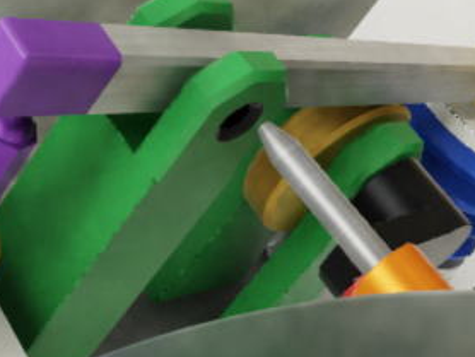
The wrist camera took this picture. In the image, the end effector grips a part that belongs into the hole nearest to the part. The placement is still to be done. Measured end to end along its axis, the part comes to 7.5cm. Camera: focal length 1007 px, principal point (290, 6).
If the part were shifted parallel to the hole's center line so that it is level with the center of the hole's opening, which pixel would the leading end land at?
(245, 102)

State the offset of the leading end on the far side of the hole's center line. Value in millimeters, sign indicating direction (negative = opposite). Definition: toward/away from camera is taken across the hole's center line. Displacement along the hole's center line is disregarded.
-5.2

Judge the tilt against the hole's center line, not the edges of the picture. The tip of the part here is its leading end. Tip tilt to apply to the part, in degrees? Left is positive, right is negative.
-2.1°

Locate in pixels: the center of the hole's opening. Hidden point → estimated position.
(239, 122)

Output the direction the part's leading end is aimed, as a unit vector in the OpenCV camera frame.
[-0.60, -0.66, 0.45]

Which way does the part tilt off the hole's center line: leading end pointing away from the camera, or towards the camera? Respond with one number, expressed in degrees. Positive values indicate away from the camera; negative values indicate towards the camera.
-1.3

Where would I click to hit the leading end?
(264, 126)

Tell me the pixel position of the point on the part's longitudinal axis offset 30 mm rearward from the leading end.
(371, 255)

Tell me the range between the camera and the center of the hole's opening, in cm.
18.8 cm

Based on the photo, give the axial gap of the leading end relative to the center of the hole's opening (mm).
6.1 mm

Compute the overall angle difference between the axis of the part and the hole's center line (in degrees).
2.5°
